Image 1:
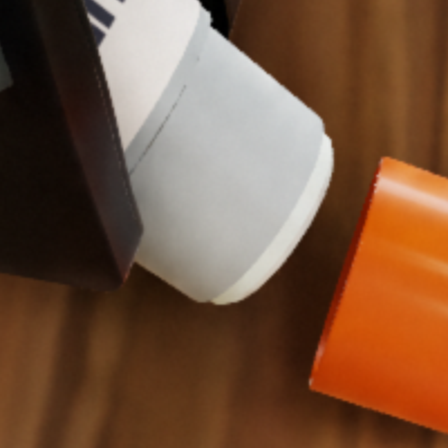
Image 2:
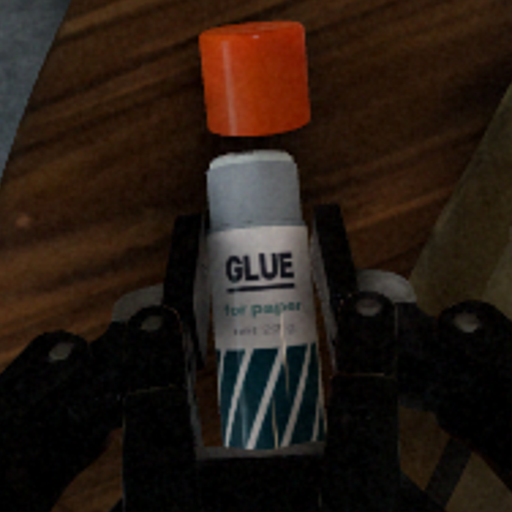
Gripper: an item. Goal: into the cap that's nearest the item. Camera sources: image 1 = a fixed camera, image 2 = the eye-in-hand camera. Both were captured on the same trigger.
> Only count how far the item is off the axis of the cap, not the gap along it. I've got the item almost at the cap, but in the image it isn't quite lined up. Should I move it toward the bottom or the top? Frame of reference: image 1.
bottom

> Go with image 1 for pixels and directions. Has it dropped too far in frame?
No

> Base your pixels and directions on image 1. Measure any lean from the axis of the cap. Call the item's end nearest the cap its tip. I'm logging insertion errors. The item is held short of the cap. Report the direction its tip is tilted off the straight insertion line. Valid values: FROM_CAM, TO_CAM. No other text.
FROM_CAM

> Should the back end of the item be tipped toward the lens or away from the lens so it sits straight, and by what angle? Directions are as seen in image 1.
Away from the lens, 21°

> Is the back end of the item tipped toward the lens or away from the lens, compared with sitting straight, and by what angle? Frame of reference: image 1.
Toward the lens, 21°

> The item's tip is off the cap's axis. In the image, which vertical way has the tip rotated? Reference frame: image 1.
Down

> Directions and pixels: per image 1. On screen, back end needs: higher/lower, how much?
Lower, 16°

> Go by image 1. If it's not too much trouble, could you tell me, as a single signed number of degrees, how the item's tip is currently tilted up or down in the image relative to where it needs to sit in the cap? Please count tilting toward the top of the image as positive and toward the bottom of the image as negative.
-16°
